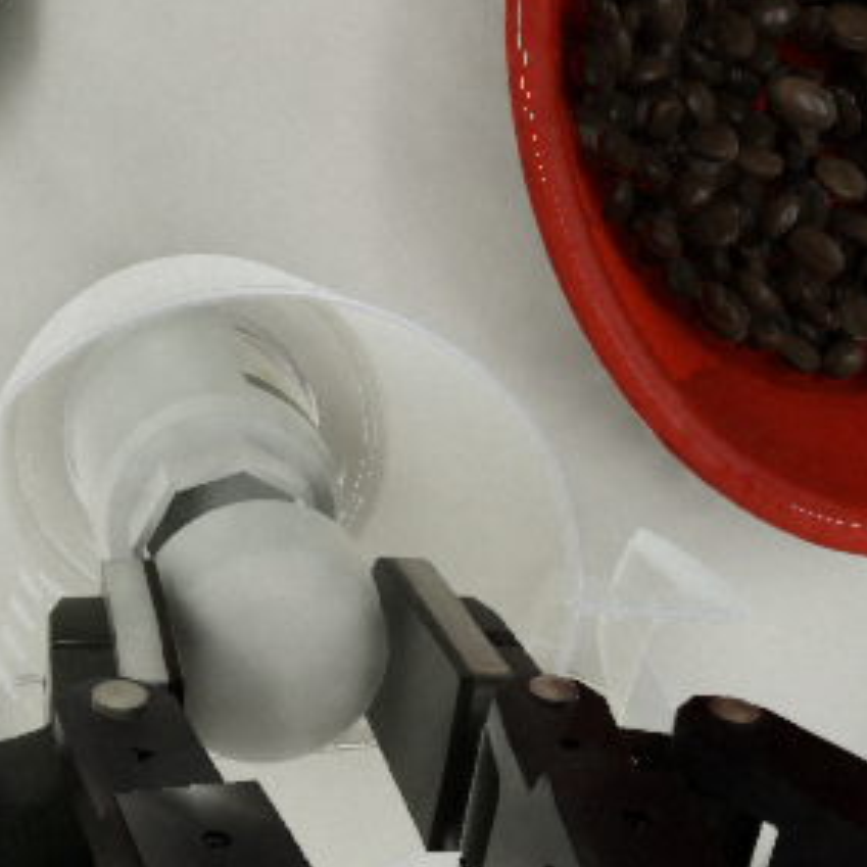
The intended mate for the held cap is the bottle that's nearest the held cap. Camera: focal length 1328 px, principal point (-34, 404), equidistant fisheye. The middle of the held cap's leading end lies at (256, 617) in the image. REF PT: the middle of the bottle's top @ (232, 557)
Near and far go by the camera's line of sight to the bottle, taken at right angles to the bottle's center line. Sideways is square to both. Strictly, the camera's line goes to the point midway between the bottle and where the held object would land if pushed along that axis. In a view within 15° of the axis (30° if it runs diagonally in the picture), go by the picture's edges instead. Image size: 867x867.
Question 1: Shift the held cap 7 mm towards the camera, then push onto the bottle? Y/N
Yes. It's already straight, so go ahead.
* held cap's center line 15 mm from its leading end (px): (276, 668)
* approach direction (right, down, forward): [0.07, -0.24, 0.97]
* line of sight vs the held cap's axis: 26°
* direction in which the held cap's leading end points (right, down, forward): [0.04, -0.26, 0.96]
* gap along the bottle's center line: 4 mm
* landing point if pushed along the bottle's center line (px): (252, 605)
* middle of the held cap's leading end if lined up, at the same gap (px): (235, 568)
